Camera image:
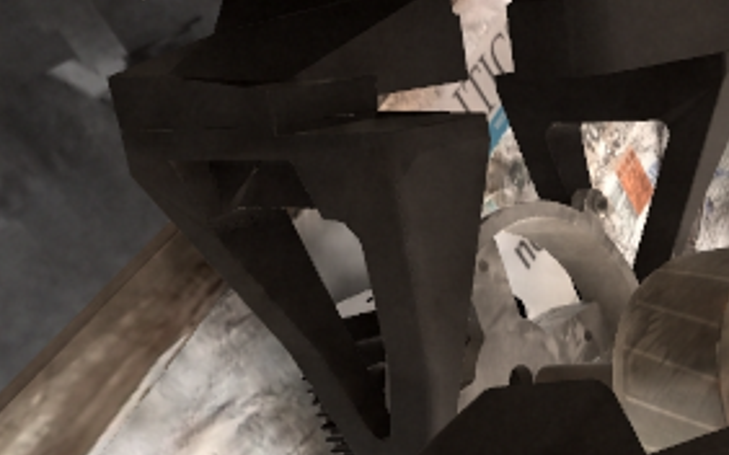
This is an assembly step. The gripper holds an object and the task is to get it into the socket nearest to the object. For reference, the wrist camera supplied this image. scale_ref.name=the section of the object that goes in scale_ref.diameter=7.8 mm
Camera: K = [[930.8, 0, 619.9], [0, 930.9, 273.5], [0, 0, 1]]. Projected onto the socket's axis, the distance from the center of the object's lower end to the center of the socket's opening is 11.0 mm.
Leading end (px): (548, 383)
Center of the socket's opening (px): (521, 382)
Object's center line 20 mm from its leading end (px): (614, 380)
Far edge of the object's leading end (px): (561, 382)
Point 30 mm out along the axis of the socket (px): (629, 375)
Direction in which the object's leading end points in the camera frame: [-0.71, 0.11, 0.69]
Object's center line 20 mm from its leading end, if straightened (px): (623, 378)
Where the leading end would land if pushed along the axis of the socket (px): (510, 385)
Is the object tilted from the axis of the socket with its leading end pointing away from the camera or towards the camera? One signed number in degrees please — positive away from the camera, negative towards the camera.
9
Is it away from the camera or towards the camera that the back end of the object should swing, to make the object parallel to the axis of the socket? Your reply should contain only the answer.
Away
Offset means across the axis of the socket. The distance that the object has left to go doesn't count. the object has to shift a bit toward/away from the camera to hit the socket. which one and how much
away, 4 mm
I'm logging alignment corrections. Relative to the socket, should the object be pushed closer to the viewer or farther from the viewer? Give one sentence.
It should be pushed farther from the viewer.
